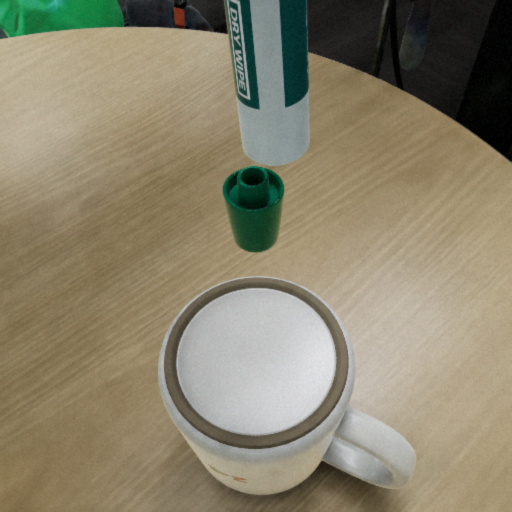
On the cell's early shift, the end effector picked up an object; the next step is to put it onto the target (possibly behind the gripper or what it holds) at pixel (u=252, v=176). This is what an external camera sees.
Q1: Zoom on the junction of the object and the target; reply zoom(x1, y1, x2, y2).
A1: zoom(180, 10, 400, 230)
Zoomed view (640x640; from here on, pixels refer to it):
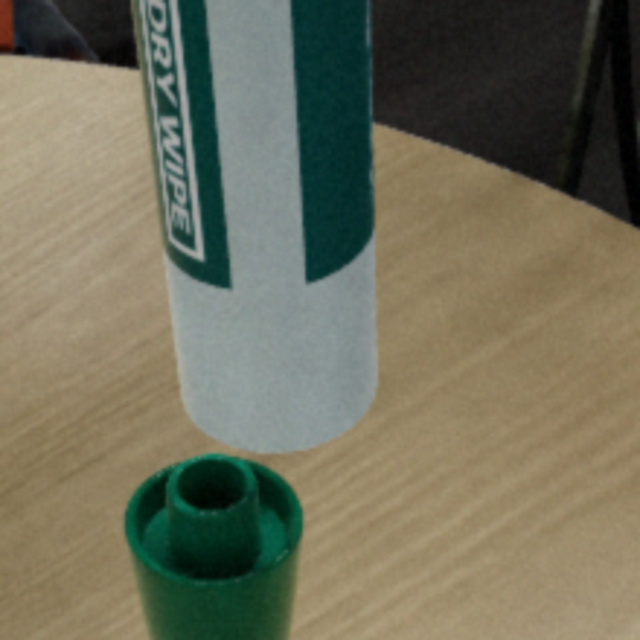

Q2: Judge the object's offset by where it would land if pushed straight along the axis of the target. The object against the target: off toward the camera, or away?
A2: toward the camera

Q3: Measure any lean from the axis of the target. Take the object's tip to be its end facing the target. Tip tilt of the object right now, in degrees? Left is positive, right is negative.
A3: -3°

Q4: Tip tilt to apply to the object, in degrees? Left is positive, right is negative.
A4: +3°

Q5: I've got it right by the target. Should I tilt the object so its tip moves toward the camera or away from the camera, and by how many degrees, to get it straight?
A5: Tip away from the camera, 2°

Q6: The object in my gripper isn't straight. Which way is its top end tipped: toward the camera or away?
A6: Away from the camera.

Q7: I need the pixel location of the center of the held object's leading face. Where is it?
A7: (279, 388)

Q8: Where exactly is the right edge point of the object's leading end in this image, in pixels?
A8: (377, 381)

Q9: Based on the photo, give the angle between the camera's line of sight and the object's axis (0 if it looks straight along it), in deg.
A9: 49°

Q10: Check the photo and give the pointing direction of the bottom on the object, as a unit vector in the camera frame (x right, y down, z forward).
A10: [0.09, 0.60, 0.79]

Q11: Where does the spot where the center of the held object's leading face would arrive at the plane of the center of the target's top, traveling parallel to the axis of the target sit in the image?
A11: (279, 496)

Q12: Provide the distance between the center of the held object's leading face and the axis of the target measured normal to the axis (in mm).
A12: 7 mm
